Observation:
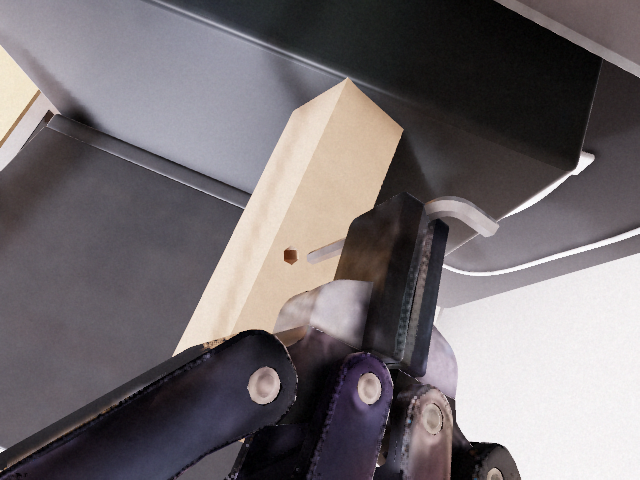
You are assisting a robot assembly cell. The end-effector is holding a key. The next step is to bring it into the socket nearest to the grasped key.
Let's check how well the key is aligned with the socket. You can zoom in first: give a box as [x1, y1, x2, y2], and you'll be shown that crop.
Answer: [220, 200, 380, 360]
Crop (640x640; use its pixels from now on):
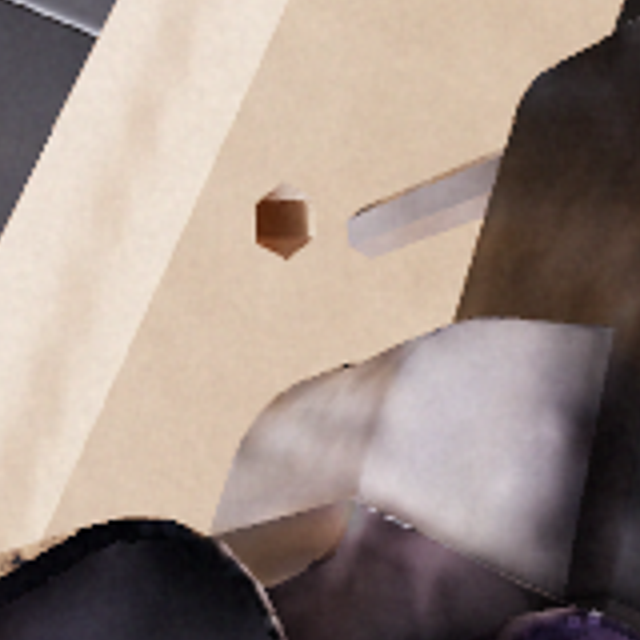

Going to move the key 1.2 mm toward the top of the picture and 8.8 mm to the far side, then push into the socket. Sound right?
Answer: Not yet. Tilt the key's tail end 11° toward the bottom of the picture, pivoting on its leading end. Then make that move, and push it straight in.
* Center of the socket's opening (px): (285, 220)
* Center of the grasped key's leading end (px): (367, 232)
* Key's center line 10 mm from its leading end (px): (432, 207)
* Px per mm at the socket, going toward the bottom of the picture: 10.1
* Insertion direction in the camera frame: [-0.55, 0.04, 0.84]
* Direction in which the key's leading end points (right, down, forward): [-0.52, 0.23, 0.82]
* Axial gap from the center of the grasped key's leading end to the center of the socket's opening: 29.5 mm
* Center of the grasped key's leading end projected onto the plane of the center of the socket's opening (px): (205, 234)
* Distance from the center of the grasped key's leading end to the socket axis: 8.9 mm
